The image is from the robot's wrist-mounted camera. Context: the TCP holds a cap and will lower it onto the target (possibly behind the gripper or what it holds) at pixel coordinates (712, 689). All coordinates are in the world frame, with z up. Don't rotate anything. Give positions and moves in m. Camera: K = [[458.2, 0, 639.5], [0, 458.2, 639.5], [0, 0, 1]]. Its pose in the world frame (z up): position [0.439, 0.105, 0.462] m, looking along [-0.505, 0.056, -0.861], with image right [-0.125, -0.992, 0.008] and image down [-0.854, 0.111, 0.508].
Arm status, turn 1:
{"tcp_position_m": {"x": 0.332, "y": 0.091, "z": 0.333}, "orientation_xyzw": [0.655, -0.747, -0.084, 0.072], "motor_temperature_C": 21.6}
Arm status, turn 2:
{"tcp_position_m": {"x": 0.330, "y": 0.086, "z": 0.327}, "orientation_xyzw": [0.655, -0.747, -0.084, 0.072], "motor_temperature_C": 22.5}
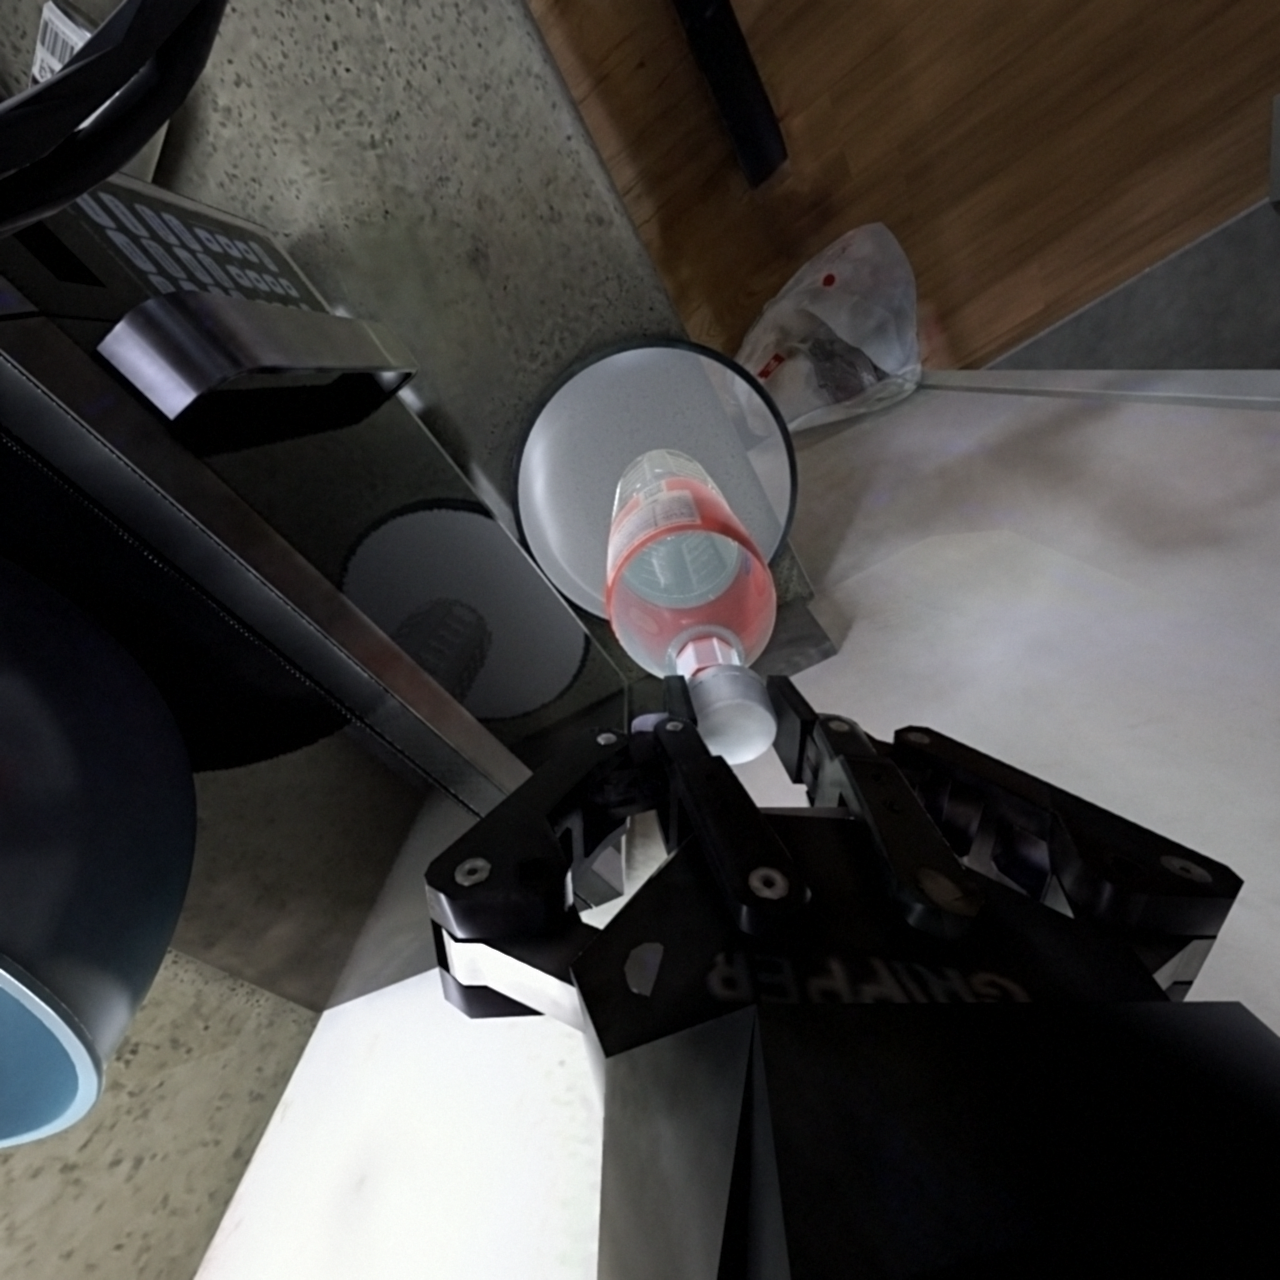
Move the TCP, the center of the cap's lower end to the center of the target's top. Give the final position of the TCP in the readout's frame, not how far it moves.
{"x": 0.332, "y": 0.090, "z": 0.324}
